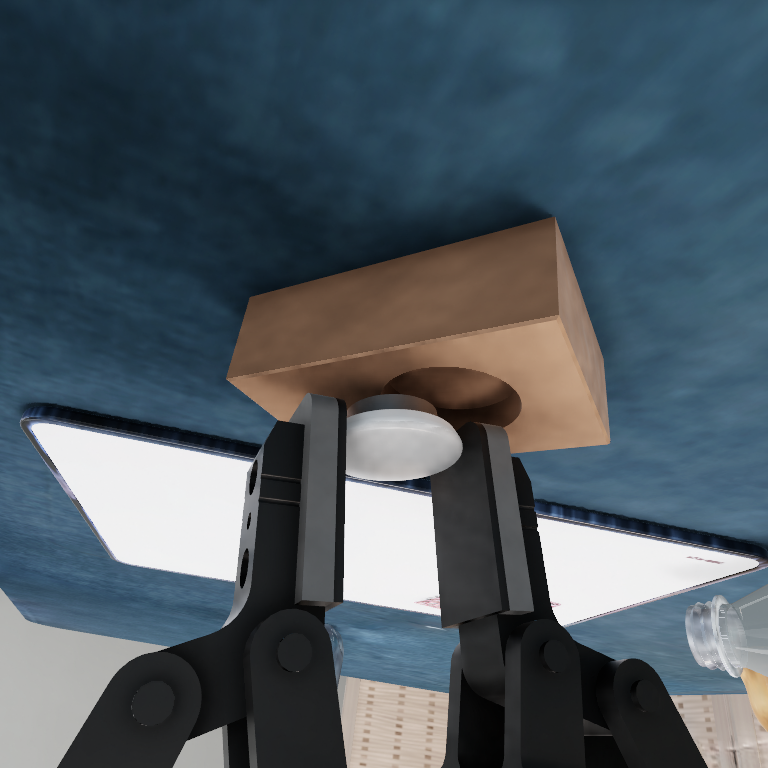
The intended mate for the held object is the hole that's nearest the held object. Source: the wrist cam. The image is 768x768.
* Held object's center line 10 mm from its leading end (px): (392,460)
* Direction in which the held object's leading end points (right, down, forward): [-0.02, -0.87, 0.50]
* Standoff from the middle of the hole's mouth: 4.1 mm
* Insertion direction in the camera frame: [0.12, -0.85, 0.51]
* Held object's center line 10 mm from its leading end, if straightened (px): (385,459)
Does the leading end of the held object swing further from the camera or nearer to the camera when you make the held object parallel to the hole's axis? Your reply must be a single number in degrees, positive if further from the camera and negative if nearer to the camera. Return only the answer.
1
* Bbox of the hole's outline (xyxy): [380, 366, 521, 436]
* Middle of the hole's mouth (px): (450,404)
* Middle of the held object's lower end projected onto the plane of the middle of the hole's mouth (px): (393,399)
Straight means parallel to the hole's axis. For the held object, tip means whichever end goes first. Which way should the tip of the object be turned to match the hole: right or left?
Right
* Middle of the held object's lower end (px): (391,416)
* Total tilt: 8°
